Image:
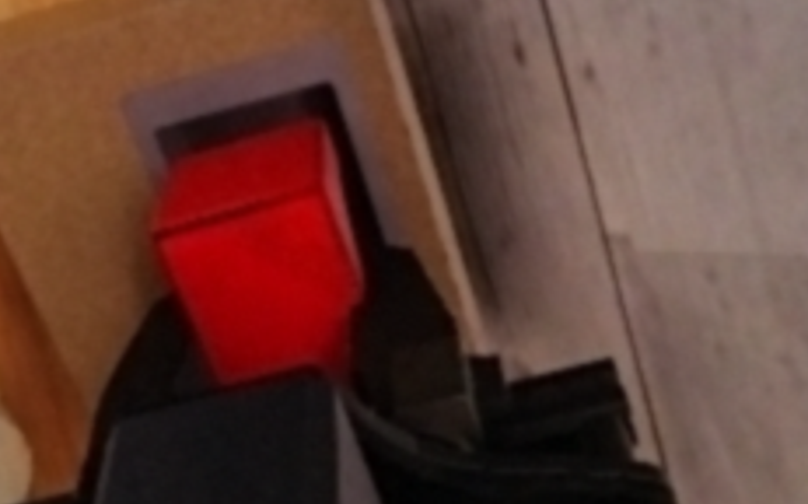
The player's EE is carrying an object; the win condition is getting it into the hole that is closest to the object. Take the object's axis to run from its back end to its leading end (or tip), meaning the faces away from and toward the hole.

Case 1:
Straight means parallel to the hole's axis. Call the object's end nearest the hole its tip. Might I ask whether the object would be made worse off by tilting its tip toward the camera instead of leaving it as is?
No

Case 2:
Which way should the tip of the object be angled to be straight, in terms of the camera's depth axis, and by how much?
Toward the camera, 3°

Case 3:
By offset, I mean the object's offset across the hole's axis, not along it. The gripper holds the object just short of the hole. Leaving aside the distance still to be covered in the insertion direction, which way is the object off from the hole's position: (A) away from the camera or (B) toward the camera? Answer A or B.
A

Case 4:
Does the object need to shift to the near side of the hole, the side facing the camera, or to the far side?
near

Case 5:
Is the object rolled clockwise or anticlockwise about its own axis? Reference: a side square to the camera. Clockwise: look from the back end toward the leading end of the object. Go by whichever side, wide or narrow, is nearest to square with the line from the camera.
anticlockwise

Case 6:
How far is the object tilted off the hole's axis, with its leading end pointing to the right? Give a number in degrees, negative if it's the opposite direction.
-3

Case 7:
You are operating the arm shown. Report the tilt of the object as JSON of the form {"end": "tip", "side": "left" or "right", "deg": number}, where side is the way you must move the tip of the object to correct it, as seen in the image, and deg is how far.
{"end": "tip", "side": "right", "deg": 3}

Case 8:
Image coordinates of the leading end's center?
(298, 279)

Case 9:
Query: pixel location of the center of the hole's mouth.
(297, 258)

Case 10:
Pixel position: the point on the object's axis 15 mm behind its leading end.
(297, 319)

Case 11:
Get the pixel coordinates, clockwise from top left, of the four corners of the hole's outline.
(151, 129), (331, 79), (429, 375), (267, 411)

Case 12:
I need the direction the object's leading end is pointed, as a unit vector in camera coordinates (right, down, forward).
[0.00, -0.40, 0.92]

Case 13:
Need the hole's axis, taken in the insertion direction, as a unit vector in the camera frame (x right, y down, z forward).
[0.06, -0.44, 0.90]

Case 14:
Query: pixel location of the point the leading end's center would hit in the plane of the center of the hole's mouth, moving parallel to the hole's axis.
(300, 272)

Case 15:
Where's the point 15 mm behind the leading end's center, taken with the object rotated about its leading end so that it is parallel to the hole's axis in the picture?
(292, 322)
